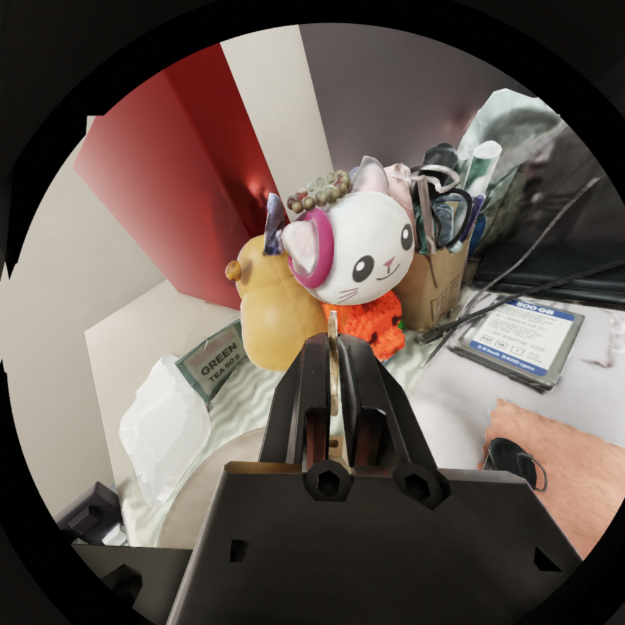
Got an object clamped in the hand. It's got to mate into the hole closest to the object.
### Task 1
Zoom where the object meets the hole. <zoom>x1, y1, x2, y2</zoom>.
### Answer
<zoom>280, 360, 380, 460</zoom>
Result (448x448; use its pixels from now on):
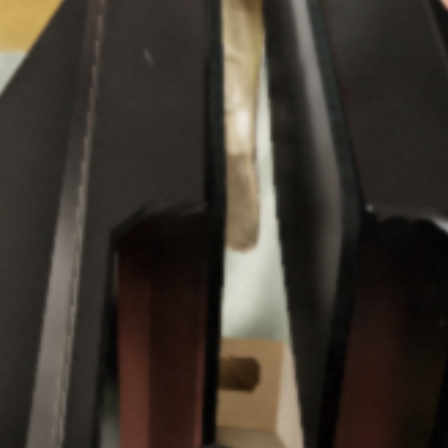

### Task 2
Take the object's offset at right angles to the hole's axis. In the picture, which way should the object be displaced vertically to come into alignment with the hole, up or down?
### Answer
Down

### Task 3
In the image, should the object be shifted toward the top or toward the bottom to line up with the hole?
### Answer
Toward the bottom

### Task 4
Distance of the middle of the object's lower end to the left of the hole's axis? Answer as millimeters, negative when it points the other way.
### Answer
-8.7

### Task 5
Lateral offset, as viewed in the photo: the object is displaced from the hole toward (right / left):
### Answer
Right

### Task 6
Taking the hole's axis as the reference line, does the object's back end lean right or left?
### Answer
Right

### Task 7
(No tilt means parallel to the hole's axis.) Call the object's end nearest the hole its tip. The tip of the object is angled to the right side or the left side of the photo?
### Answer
It is angled to the left side.

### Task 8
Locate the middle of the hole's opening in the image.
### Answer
(238, 373)

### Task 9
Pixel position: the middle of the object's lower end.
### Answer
(239, 246)

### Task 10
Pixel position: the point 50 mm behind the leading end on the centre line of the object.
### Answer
(238, 51)

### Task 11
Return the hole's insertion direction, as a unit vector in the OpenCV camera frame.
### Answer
[0.32, 0.73, 0.60]

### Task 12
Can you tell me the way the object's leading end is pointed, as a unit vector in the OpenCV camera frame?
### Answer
[0.06, 0.76, 0.65]

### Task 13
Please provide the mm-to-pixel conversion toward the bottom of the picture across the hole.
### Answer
6.5

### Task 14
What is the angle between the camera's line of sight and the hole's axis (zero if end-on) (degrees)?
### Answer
25°

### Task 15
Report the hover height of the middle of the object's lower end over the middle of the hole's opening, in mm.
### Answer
28.6 mm

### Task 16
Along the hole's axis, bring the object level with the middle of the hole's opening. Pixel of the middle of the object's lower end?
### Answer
(285, 326)

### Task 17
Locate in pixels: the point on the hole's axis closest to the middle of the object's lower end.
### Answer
(186, 298)

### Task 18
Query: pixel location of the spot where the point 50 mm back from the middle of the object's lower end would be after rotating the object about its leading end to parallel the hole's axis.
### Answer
(130, 56)
